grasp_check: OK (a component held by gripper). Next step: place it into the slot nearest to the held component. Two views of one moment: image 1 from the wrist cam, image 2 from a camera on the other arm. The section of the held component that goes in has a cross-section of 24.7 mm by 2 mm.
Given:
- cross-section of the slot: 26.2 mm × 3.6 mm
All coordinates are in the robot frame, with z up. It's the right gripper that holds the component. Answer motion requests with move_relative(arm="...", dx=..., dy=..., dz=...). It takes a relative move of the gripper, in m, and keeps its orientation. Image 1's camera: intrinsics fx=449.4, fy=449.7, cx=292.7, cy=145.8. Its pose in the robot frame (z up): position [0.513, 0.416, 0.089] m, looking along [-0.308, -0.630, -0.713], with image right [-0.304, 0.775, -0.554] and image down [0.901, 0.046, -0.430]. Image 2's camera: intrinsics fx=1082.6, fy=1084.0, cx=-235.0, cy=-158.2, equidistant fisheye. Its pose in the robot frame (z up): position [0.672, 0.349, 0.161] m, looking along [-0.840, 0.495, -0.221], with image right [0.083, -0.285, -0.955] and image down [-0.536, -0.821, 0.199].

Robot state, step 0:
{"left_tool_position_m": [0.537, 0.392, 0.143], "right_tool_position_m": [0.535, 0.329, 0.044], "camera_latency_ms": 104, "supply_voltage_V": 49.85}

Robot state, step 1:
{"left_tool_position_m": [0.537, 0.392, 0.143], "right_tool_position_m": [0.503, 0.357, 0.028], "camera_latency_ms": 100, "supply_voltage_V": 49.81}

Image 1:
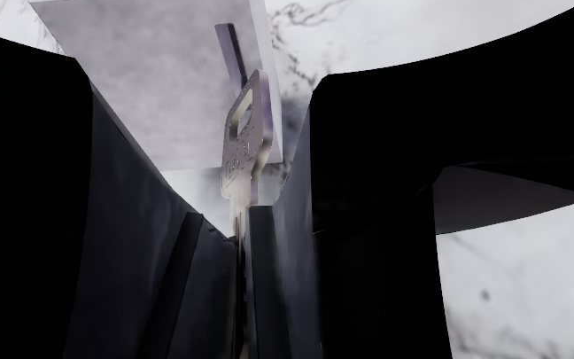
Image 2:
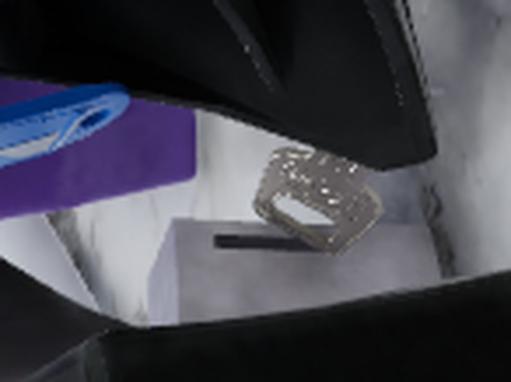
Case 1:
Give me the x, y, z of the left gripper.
[0.537, 0.392, 0.143]
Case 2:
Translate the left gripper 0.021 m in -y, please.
move_relative(arm="left", dx=0.000, dy=-0.021, dz=0.000)
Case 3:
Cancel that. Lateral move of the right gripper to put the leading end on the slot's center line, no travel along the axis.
move_relative(arm="right", dx=0.000, dy=0.001, dz=0.004)
